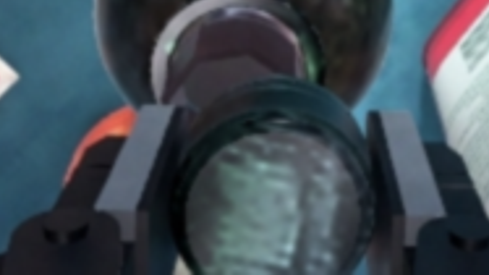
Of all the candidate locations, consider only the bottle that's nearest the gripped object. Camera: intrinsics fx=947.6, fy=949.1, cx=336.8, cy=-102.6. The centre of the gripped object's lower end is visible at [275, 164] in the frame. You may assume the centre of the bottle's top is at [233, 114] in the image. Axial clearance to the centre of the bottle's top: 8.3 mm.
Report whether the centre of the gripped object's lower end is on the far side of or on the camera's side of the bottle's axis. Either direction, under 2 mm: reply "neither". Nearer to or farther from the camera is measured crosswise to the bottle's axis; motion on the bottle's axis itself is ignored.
far side
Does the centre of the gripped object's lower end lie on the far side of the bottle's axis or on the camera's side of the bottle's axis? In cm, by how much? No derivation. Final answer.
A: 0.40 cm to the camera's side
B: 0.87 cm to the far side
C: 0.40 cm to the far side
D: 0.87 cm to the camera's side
C
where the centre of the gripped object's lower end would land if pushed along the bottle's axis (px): [275, 139]
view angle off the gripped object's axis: 21.6°
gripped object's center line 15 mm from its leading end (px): [273, 205]
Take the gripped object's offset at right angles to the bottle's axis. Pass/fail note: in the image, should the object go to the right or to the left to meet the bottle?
To the left
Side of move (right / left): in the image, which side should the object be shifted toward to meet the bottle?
Left
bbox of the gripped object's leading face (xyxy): [181, 73, 367, 253]
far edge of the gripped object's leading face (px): [268, 253]
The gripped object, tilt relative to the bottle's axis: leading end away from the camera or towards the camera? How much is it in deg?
away, 6.9°
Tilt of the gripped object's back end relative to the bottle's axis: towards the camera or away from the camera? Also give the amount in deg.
towards, 6.9°
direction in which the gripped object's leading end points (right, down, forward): [-0.05, -0.10, 0.99]
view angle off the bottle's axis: 25.8°
